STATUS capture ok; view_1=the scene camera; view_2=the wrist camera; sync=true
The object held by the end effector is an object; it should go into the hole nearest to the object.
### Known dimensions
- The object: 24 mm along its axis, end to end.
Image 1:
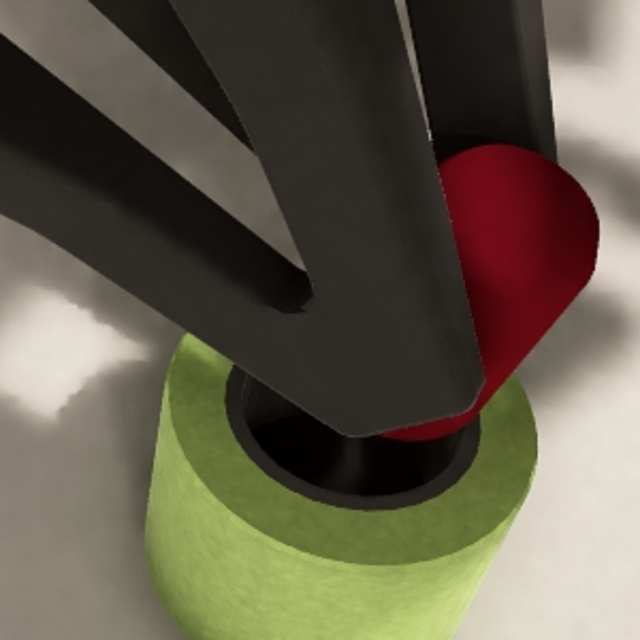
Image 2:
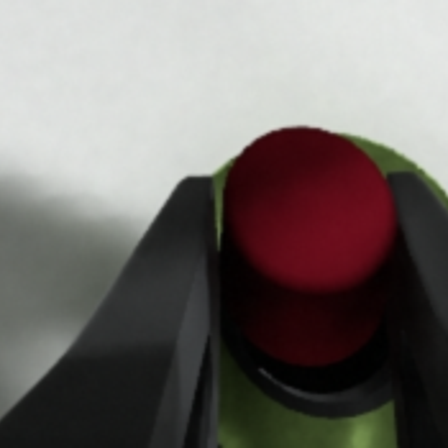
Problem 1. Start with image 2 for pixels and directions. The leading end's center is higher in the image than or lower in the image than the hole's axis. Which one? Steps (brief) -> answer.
Leading end at (302, 277), hole at (323, 298)
Gap along the axis ≈ 5.4 mm
Pushed straight in, it lands at (299, 279)
Its miss has a component of 18.6 px up in the image
Scale that way ≈ 9.67 px/mm
Offset = 18.6 / 9.67 = 1.9 mm
=> higher
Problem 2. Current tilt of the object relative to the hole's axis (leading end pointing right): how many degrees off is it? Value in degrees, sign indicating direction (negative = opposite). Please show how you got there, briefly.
Leading end at (302, 277)
20 mm back along its center line: (324, 216)
If it were straight, that would be at (315, 269)
The difference has a component of 9.6 px right
At about 11.35 px/mm, that's 9.6 / 11.35 = 0.8 mm
Its tail end leans asin(0.8 / 20) = 2° that way, so its leading end points left
=> -2
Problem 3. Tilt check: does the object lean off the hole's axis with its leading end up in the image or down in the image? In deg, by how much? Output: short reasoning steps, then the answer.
Leading end at (302, 277)
20 mm back along its center line: (324, 216)
If it were straight, that would be at (315, 269)
The difference has a component of 53.4 px up in the image
At about 11.8 px/mm, that's 53.4 / 11.8 = 4.5 mm
Its tail end leans asin(4.5 / 20) = 13° that way, so its leading end points down in the image
=> down, 13 degrees
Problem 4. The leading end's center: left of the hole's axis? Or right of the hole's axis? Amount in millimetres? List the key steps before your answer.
Leading end at (302, 277), hole at (323, 298)
Gap along the axis ≈ 5.4 mm
Pushed straight in, it lands at (299, 279)
Its miss has a component of 24.1 px left
Scale that way ≈ 9.18 px/mm
Offset = 24.1 / 9.18 = 2.6 mm
=> left, 2.6 mm
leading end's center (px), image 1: (395, 361)
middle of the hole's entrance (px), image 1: (352, 404)
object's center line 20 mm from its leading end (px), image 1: (492, 240)
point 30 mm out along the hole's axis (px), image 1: (427, 169)
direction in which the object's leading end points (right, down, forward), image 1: [-0.26, 0.52, 0.81]
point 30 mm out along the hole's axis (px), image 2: (351, 290)
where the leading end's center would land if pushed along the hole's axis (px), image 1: (382, 397)
